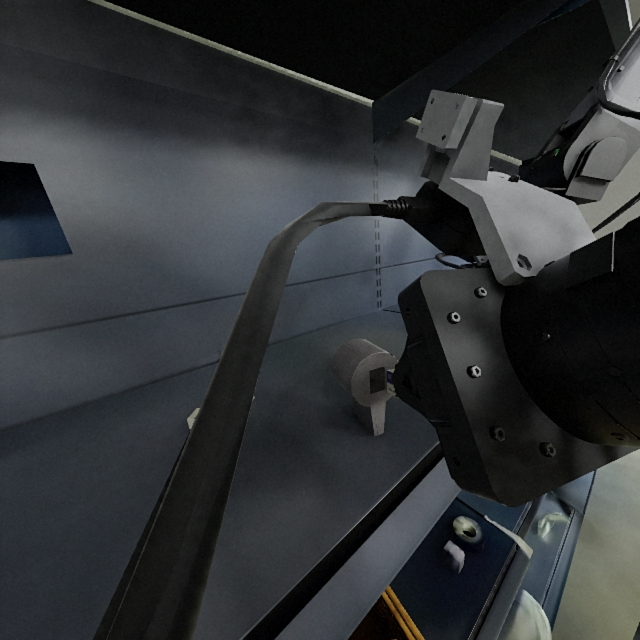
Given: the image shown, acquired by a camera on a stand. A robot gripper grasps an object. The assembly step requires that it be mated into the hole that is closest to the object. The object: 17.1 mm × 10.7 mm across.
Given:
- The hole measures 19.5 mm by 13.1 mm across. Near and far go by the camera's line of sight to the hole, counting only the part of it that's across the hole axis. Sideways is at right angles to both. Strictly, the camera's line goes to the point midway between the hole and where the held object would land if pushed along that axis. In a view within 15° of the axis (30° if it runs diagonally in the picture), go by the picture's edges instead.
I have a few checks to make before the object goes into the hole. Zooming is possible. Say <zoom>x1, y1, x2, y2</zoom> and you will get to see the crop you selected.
<zoom>350, 340, 450, 440</zoom>
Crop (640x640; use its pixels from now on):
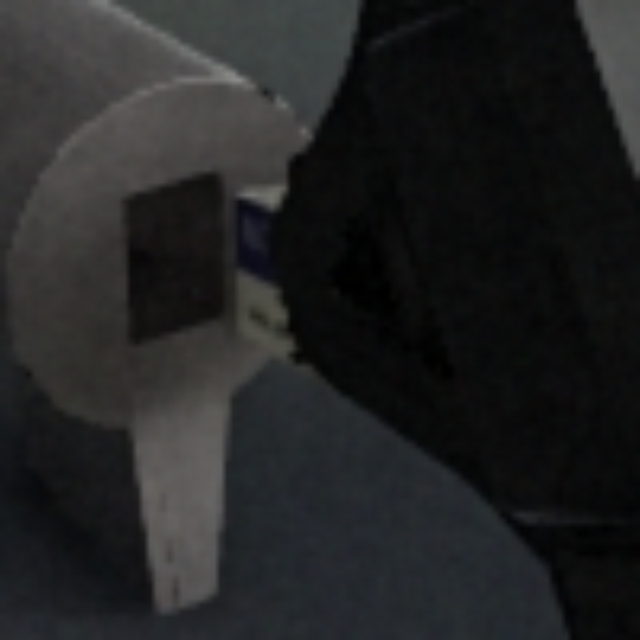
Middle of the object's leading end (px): [274, 257]
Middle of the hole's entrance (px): [175, 258]
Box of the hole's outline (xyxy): [123, 168, 225, 347]
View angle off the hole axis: 43°
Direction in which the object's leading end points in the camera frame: [-0.32, -0.06, 0.95]
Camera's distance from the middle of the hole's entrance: 19.6 cm
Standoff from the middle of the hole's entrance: 4 mm
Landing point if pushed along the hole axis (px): [252, 241]

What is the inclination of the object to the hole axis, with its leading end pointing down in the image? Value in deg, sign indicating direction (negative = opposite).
6

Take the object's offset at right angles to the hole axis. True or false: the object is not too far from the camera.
False

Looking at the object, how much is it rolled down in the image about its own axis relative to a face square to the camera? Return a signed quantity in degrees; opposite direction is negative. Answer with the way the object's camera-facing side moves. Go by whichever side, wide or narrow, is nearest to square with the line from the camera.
30

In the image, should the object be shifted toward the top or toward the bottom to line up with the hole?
Toward the bottom

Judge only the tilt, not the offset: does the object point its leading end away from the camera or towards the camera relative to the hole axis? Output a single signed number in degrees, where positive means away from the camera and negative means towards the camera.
7

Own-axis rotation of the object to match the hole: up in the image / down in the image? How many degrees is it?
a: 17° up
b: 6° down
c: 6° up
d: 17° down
b

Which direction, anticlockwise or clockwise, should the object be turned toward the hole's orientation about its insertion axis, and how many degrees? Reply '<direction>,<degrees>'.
anticlockwise,6
